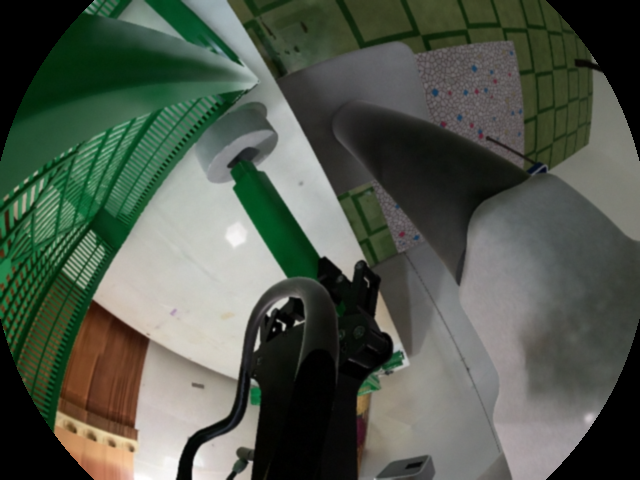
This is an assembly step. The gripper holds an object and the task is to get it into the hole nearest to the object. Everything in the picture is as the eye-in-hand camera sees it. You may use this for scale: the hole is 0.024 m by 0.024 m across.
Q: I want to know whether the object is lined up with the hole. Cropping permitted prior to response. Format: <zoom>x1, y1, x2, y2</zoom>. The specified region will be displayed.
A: <zoom>190, 110, 330, 250</zoom>
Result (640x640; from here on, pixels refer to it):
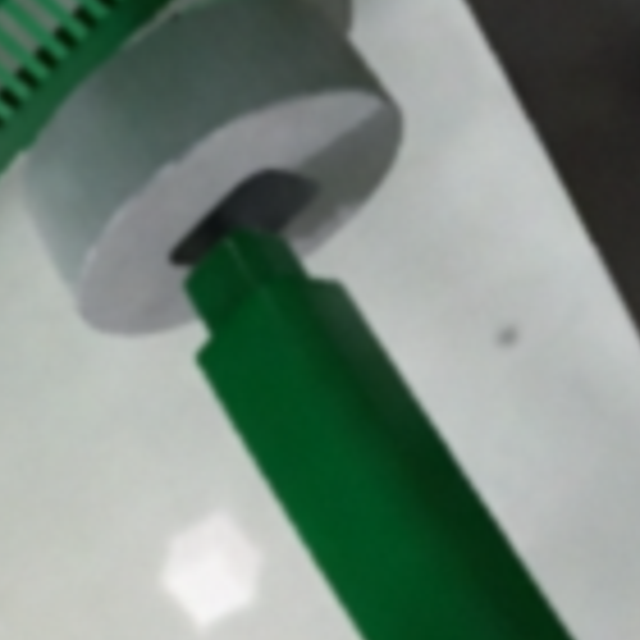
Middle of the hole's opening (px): (246, 221)
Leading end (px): (233, 260)
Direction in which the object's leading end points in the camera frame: [-0.55, -0.84, 0.03]
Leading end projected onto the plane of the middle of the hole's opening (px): (227, 251)
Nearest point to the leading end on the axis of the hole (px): (252, 230)

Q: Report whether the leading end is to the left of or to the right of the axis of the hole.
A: Left

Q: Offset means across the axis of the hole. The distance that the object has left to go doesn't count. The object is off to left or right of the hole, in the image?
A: Left

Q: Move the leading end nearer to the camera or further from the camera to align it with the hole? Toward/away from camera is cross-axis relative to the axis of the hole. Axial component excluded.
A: Nearer

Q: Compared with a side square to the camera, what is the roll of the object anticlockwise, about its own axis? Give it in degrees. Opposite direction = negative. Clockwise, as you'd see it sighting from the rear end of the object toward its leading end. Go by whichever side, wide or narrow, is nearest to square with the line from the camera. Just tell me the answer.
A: 29

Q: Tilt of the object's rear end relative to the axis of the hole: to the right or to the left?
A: Left

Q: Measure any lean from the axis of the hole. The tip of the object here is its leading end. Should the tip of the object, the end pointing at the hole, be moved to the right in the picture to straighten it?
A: No

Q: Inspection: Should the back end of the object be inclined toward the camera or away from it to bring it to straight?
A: The back end should be inclined 5° away from the camera.

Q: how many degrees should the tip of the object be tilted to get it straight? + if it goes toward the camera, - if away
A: +5°
